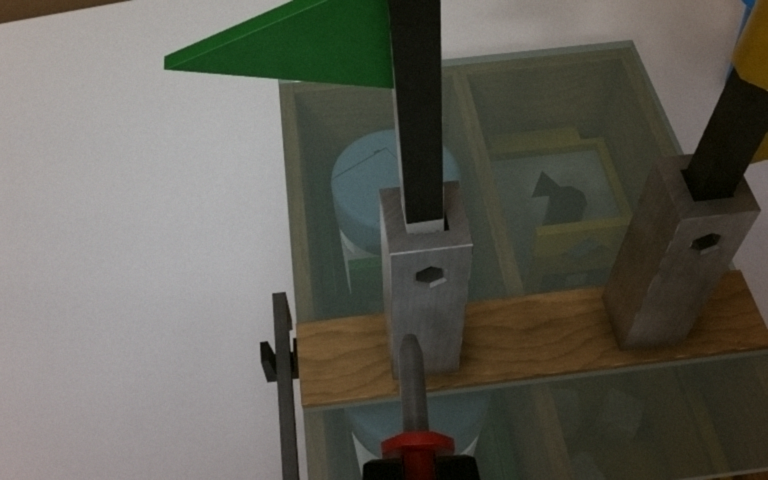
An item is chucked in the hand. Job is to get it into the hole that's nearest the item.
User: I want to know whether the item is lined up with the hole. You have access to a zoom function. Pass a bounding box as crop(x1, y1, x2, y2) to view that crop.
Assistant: crop(280, 210, 520, 450)
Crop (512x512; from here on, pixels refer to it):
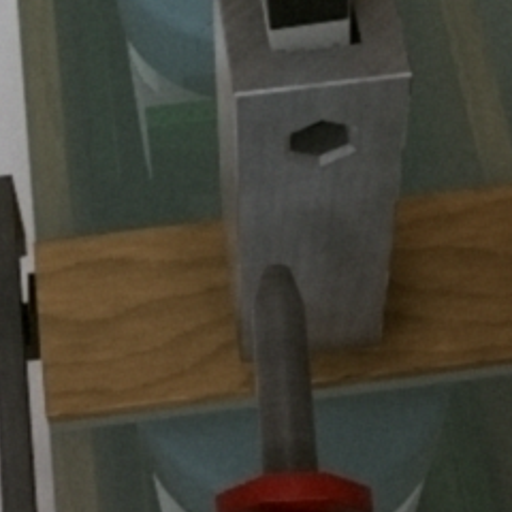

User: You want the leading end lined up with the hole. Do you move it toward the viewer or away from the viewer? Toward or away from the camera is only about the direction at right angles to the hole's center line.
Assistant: Toward

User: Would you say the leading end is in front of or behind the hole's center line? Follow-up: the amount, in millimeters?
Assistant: 4.1 mm behind

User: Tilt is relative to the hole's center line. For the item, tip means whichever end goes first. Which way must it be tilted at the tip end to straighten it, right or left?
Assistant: left

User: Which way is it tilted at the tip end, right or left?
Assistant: right

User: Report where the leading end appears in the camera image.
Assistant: [275, 269]

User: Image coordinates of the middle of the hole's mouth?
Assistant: [320, 142]

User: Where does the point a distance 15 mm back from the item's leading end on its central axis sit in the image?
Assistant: [284, 392]

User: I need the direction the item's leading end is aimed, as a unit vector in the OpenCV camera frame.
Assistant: [-0.05, -0.83, 0.56]

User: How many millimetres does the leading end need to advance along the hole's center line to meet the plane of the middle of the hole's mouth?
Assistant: 12.9 mm

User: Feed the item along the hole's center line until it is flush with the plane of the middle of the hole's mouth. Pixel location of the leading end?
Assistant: [259, 172]

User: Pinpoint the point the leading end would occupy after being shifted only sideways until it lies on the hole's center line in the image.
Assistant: [339, 240]
